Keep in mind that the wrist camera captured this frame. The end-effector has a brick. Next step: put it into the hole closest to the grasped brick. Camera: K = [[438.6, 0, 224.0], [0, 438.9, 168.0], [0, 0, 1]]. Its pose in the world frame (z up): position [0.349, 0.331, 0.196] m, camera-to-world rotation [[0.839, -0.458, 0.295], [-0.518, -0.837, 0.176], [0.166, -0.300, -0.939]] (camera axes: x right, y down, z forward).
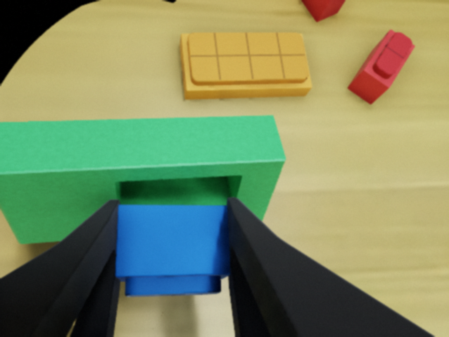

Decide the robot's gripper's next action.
Swing the brick's rear end 5° right and 17° toward the camera, pivoting on its leading end. Move the brick 2 mm right. Then guide it straight in.
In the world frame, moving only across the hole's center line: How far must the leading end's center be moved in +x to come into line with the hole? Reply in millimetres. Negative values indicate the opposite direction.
2
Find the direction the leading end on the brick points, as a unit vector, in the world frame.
[0.49, 0.87, -0.03]
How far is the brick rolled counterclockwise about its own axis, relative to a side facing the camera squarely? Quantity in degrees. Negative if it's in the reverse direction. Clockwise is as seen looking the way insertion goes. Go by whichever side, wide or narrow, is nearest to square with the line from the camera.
-4
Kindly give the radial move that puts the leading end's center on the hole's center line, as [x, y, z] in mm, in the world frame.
[1.9, -0.9, 0.2]
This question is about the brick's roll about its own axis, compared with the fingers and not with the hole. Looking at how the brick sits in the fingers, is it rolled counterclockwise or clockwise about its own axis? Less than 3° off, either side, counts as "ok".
clockwise
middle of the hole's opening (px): (179, 197)
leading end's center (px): (173, 211)
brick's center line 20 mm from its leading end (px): (173, 280)
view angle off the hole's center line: 57°
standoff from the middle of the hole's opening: 5 mm
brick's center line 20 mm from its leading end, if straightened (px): (179, 274)
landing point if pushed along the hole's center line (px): (172, 198)
